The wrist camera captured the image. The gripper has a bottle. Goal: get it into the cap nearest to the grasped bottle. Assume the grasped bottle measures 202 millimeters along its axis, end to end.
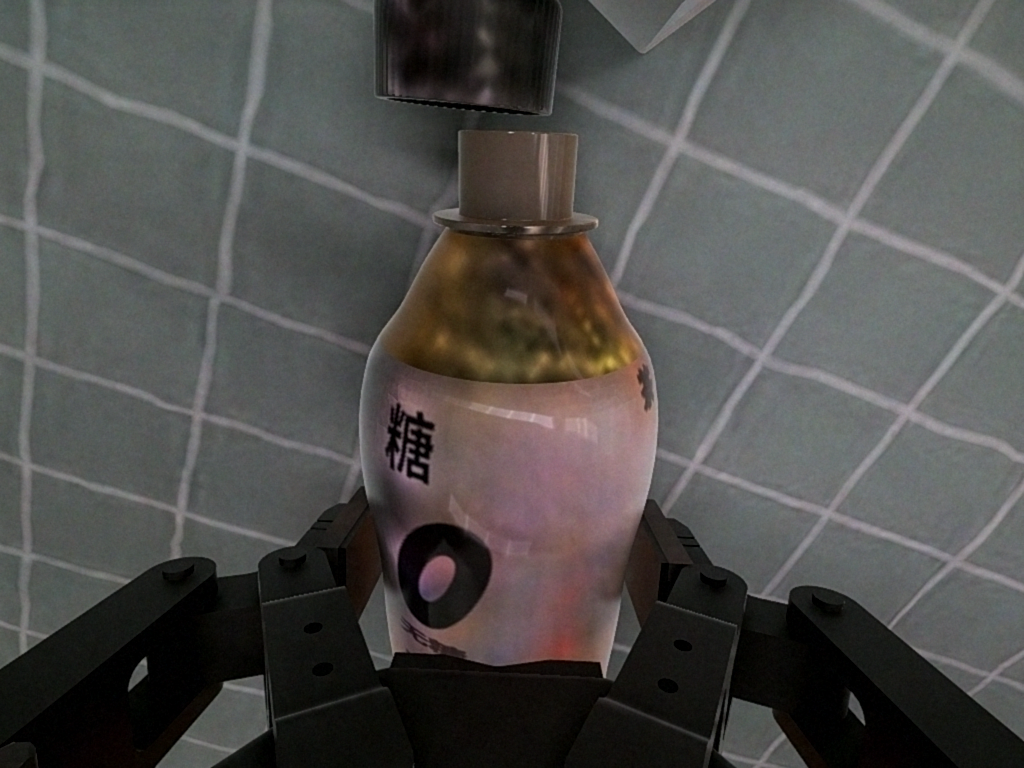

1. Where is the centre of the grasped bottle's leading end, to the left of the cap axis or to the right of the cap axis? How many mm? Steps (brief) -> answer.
Leading end at [518, 132], cap at [464, 106]
Gap along the axis ≈ 3.4 mm
Pushed straight in, it lands at [520, 111]
Its miss has a component of 56.2 px to the right
Scale that way ≈ 5.53 px/mm
Offset = 56.2 / 5.53 = 10.2 mm
So: 10.2 mm right

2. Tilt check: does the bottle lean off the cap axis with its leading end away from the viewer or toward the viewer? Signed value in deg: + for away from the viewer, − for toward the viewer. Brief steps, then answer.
Leading end at [518, 132]
50 mm back along its center line: [511, 382]
If it were straight, that would be at [498, 379]
The difference has a component of 2.6 px toward the viewer
At about 1.88 px/mm, that's 2.6 / 1.88 = 1.4 mm
Its back end leans asin(1.4 / 50) = 2° that way, so its leading end points away from the viewer
So: 2

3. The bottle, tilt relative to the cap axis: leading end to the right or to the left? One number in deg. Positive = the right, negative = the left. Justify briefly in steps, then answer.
Leading end at [518, 132]
50 mm back along its center line: [511, 382]
If it were straight, that would be at [498, 379]
The difference has a component of 13.1 px to the right
At about 4.52 px/mm, that's 13.1 / 4.52 = 2.9 mm
Its back end leans asin(2.9 / 50) = 3° that way, so its leading end points to the left
So: -3

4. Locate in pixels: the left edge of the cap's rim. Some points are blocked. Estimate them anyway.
[386, 98]

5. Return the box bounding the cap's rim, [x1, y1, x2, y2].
[386, 98, 539, 114]

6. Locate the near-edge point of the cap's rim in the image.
[460, 103]

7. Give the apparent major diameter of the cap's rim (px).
154

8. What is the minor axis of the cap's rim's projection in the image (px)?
6

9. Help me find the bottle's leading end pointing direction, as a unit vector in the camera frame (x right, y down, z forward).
[0.03, -0.92, -0.39]

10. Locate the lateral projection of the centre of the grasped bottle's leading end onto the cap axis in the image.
[463, 127]
